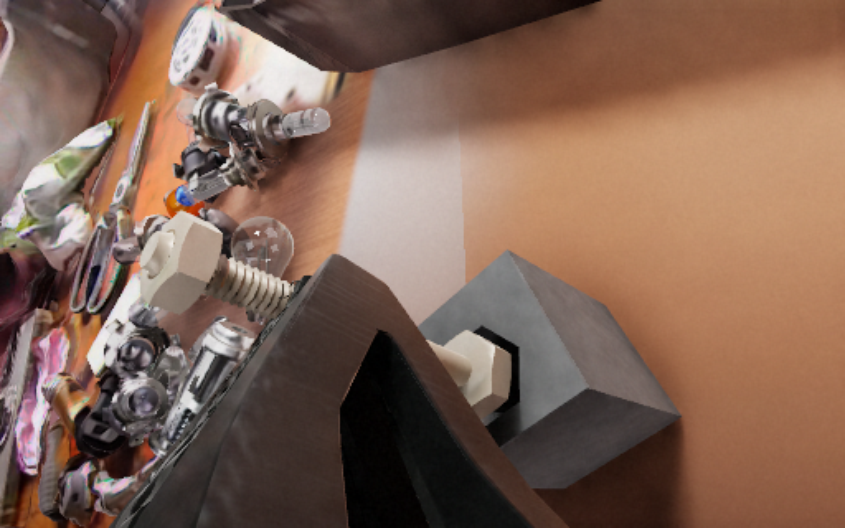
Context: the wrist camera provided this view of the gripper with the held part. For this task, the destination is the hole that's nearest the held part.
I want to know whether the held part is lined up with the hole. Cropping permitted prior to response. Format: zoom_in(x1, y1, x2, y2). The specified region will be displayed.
zoom_in(140, 78, 590, 528)
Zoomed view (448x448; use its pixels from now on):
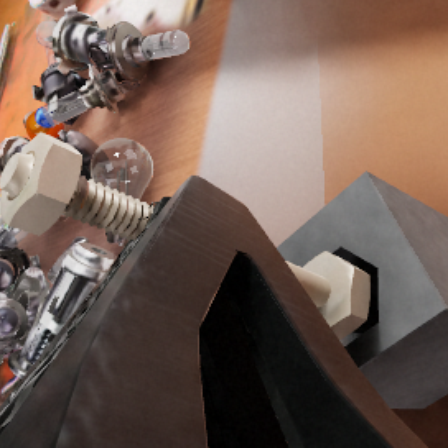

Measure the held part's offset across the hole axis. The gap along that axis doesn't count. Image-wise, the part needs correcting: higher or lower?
Higher

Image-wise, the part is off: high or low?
Low
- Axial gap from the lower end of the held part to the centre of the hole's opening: 3.7 mm

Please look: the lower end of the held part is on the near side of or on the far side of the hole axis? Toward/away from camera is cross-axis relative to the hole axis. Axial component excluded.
Near side

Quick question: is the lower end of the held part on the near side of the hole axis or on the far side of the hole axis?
Near side

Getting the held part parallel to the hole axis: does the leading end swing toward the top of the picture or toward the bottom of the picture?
Up
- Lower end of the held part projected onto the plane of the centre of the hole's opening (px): [350, 303]
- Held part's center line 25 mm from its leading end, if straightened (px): [251, 278]

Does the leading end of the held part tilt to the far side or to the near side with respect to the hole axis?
Near side

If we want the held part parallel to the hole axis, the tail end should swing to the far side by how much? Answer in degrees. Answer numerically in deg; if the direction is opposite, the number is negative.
-4
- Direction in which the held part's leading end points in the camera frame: [0.68, 0.37, 0.63]
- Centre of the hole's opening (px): [340, 296]
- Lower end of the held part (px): [339, 300]
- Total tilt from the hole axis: 6°
